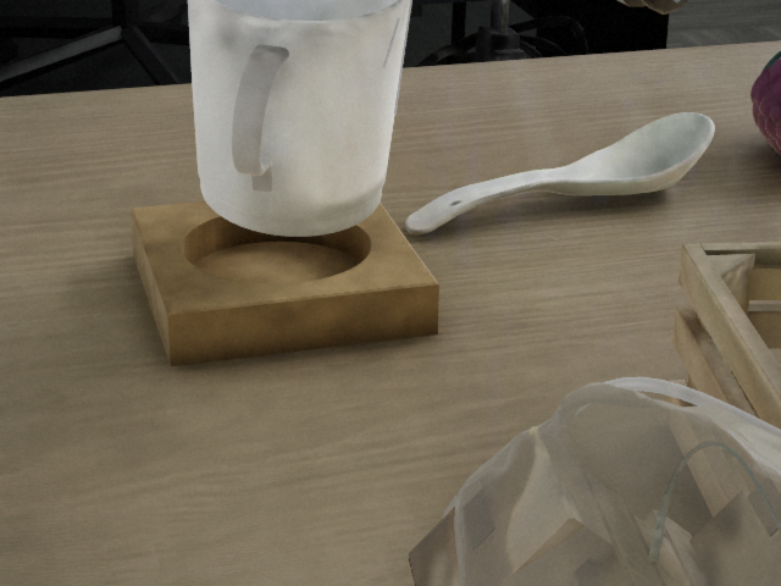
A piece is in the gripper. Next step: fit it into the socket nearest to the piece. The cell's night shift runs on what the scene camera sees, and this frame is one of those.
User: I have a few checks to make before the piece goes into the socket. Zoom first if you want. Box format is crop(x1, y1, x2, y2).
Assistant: crop(0, 0, 440, 440)
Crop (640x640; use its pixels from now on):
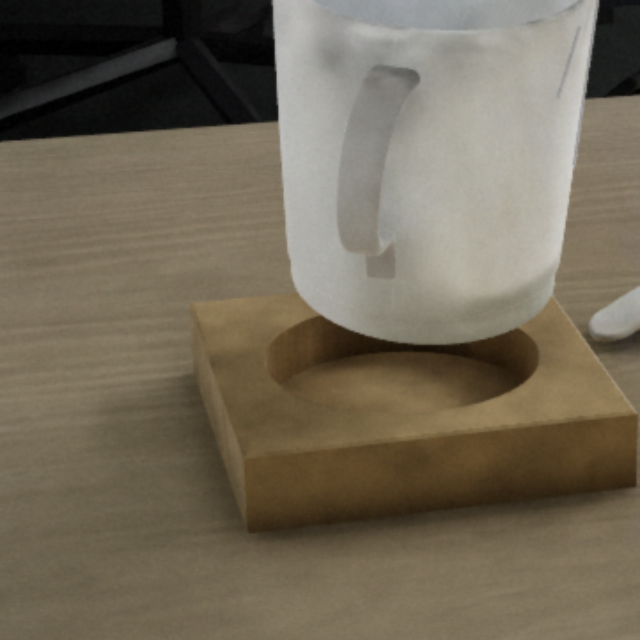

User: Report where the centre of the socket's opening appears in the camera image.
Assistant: (402, 355)

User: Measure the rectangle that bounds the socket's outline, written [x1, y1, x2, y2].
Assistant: [265, 303, 539, 413]

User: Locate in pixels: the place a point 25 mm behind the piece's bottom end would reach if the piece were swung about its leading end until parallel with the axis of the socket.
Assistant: (421, 177)

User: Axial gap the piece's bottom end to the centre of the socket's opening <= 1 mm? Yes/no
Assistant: no

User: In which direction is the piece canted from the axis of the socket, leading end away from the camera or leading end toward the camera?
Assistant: away

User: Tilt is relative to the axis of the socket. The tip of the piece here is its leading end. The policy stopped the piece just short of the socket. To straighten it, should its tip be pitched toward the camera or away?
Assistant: Its tip should be pitched toward the camera.

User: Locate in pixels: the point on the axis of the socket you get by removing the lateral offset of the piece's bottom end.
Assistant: (400, 282)

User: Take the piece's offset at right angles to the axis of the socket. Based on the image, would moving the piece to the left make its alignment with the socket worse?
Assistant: No

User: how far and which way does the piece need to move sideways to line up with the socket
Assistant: 6 mm left

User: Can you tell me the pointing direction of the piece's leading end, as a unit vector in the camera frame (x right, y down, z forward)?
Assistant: [-0.07, 0.81, 0.58]

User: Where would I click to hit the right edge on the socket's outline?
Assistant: (540, 352)

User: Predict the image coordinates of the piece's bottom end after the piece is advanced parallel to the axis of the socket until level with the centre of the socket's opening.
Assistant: (424, 346)

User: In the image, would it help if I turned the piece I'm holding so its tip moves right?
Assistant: Yes

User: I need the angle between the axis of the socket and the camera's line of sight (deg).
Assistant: 66

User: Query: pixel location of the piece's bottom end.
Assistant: (423, 273)

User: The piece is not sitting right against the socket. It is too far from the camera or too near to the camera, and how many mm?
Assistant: Too far from the camera, by 6 mm.

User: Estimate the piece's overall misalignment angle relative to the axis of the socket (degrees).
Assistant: 10
